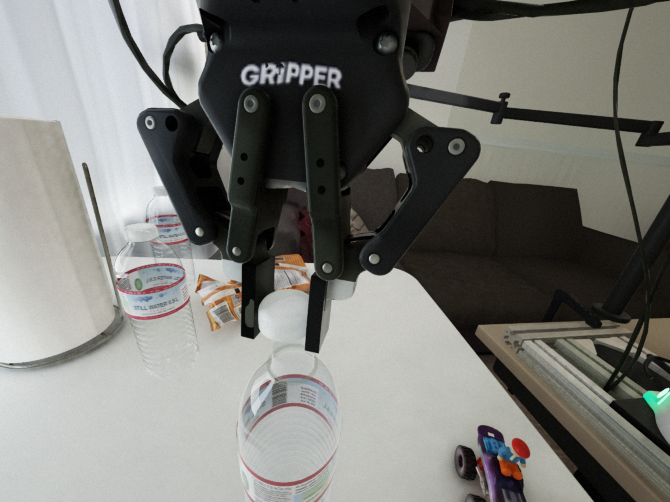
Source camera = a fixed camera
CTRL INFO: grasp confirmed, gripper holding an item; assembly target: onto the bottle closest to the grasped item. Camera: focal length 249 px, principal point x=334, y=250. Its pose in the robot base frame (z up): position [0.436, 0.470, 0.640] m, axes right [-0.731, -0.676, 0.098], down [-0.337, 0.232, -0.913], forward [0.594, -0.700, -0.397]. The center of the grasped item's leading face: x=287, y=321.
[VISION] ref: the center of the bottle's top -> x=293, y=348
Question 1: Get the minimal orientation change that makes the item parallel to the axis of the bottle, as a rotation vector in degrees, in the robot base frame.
[1, 0, 0]

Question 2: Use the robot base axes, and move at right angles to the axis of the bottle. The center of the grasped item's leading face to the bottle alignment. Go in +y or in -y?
-y

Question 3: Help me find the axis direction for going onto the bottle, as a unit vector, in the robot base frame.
[0.00, 0.00, -1.00]

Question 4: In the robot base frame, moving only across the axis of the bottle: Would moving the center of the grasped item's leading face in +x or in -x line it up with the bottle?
-x

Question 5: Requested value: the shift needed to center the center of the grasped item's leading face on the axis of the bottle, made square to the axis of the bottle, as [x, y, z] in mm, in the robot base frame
[-4.3, -1.1, 0.0]

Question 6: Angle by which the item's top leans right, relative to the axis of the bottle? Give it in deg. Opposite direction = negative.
-1

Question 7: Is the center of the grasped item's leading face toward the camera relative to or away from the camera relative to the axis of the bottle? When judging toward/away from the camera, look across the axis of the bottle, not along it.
away

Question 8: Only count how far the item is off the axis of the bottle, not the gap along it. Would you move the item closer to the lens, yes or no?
Yes
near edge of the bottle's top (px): x=293, y=365
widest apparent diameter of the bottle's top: 43 px
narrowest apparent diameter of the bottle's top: 32 px
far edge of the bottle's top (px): x=293, y=333
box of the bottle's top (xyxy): [271, 333, 314, 365]
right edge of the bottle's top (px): x=314, y=347
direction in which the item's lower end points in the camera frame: [-0.08, 0.91, 0.41]
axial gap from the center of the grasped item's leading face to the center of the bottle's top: 15 mm
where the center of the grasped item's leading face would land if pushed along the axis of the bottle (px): x=286, y=344
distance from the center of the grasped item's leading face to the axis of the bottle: 4 mm
